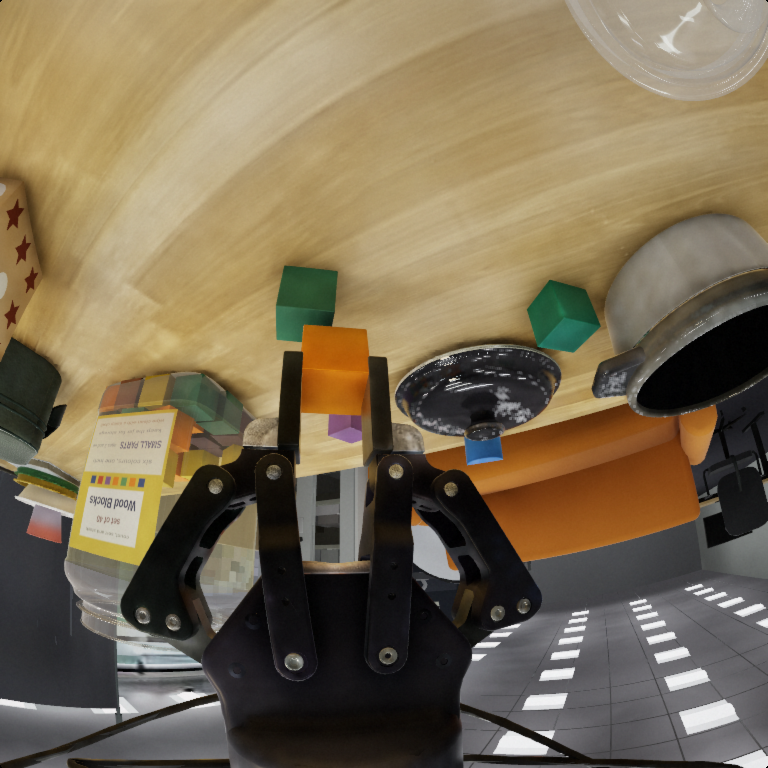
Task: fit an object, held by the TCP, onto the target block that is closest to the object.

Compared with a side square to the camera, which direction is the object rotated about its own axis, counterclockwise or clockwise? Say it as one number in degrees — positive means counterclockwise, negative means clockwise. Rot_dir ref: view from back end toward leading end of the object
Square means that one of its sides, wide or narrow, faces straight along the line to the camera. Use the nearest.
-5

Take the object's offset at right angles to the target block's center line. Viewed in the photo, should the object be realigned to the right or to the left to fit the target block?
Left

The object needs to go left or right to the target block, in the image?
Left

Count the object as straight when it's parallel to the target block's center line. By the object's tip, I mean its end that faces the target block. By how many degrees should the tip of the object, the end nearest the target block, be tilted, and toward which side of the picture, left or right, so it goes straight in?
2° to the right

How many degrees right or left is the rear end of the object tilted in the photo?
2° right.

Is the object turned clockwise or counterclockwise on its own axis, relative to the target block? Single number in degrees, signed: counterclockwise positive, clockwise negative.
1

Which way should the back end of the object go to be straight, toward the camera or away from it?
Away from the camera, by 14°.
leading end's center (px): [332, 349]
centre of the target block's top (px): [303, 326]
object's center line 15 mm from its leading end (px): [332, 374]
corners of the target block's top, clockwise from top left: [275, 305], [335, 311], [329, 345], [275, 340]
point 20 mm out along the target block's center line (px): [299, 364]

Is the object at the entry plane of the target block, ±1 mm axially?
no
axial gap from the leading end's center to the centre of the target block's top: 11.1 mm
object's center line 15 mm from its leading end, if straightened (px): [330, 379]
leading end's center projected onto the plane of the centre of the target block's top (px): [333, 328]
